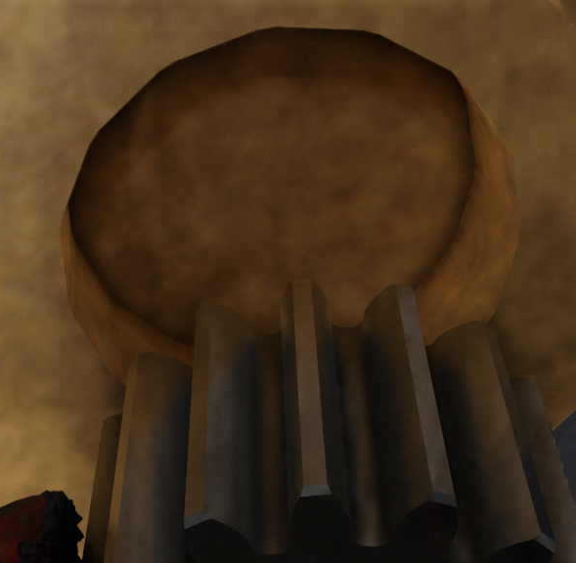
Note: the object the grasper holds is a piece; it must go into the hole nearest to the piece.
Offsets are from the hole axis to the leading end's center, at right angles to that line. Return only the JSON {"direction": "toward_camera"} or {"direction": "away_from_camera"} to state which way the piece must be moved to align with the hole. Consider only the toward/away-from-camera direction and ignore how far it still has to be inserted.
{"direction": "toward_camera"}
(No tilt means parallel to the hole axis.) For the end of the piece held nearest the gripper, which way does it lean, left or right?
left
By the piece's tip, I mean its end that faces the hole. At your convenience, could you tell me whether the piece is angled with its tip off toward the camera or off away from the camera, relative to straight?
Toward
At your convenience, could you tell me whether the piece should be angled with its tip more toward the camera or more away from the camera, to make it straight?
Away
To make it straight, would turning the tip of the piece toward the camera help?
No
